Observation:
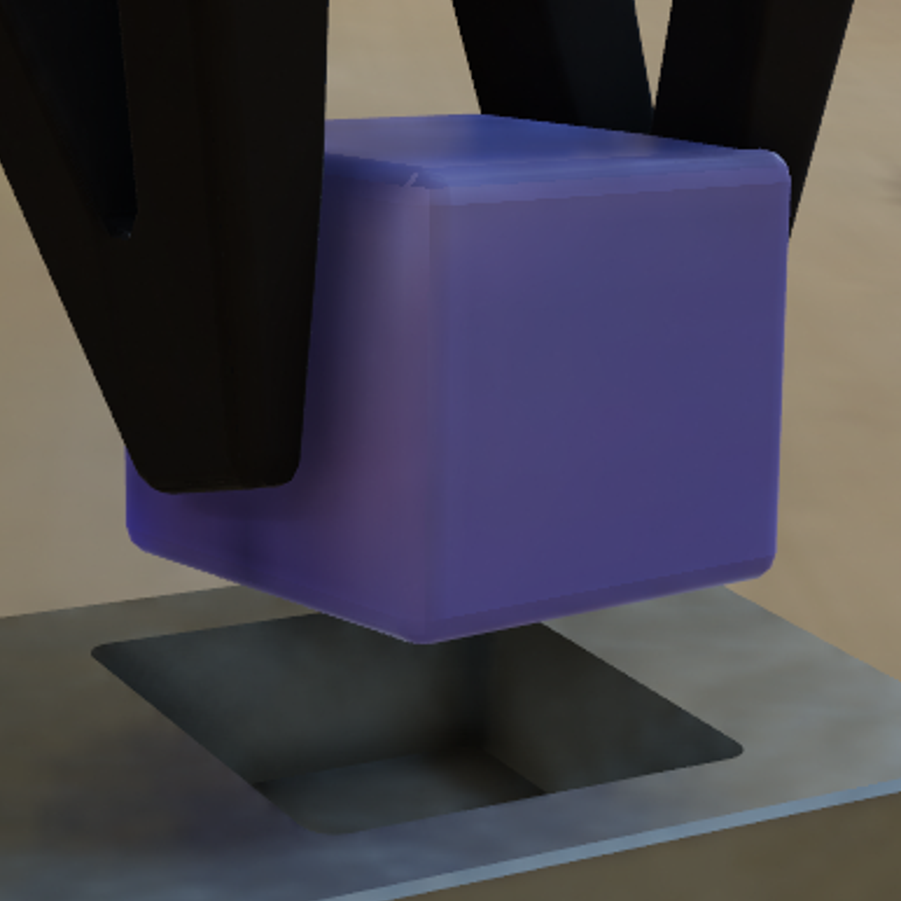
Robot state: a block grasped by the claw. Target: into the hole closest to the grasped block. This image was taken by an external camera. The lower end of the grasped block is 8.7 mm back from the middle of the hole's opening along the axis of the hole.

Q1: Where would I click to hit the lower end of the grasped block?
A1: [449, 566]
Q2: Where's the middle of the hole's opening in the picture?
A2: [411, 699]
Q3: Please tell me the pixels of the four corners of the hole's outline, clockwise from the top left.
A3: [80, 647], [485, 588], [756, 753], [317, 839]
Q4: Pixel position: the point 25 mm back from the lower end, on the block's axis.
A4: [454, 157]
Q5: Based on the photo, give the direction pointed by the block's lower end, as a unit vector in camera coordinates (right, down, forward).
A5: [-0.03, 0.98, 0.21]
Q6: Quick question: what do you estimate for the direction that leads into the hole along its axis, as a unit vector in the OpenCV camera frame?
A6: [-0.09, 0.95, 0.30]
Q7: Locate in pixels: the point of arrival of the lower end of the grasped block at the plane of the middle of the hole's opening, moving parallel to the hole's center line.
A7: [440, 697]
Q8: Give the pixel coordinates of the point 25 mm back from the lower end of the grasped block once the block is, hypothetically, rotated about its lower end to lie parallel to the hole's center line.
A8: [474, 164]
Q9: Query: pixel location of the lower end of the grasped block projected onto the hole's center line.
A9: [419, 567]
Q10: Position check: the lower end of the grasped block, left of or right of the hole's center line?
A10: right
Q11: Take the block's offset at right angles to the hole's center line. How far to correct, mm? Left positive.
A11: 1.8 mm
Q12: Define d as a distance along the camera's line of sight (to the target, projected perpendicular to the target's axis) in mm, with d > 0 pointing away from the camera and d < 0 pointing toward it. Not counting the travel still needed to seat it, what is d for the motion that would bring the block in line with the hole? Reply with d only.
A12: -0.6
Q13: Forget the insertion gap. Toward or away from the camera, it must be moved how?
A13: Toward the camera
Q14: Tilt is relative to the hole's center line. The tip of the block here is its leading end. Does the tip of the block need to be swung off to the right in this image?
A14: No.
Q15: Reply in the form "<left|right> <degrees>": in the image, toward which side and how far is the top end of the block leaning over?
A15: left 3
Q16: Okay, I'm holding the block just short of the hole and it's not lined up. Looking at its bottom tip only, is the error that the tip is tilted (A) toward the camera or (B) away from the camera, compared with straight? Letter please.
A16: A
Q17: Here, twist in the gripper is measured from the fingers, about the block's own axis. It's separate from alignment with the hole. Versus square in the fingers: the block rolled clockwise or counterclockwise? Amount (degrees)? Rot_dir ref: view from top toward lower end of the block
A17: counterclockwise, 8°
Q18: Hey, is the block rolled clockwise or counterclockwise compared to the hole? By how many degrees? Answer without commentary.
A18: counterclockwise, 8°
